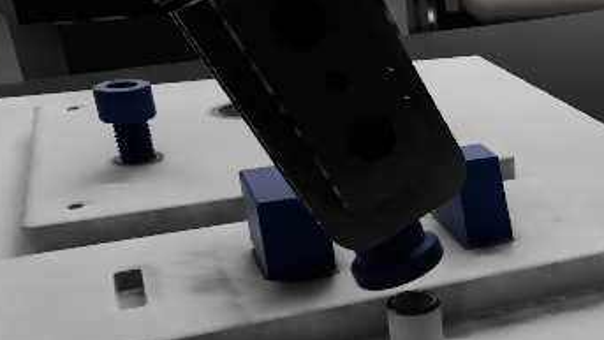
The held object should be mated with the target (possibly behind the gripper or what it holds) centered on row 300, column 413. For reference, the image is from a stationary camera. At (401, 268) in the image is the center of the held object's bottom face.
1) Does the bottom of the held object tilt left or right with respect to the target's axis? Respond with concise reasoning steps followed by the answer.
Bottom at (401, 268)
10 mm back along its center line: (376, 212)
If it were straight, that would be at (395, 209)
The difference has a component of 18.8 px left
At about 6.73 px/mm, that's 18.8 / 6.73 = 2.8 mm
Its top leans asin(2.8 / 10) = 16° that way, so its bottom points right
=> right
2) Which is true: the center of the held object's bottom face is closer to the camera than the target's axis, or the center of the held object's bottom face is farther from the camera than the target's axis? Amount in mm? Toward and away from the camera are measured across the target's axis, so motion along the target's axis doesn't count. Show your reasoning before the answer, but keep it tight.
Bottom at (401, 268), target at (413, 300)
Gap along the axis ≈ 4.5 mm
Pushed straight on, it lands at (404, 294)
Its miss has a component of 7.4 px farther from the camera
Scale that way ≈ 2.77 px/mm
Offset = 7.4 / 2.77 = 2.7 mm
=> 2.7 mm farther
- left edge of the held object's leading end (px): (357, 284)
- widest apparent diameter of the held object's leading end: 93 px
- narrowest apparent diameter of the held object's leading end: 32 px
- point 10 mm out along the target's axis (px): (407, 242)
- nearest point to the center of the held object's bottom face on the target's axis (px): (410, 275)
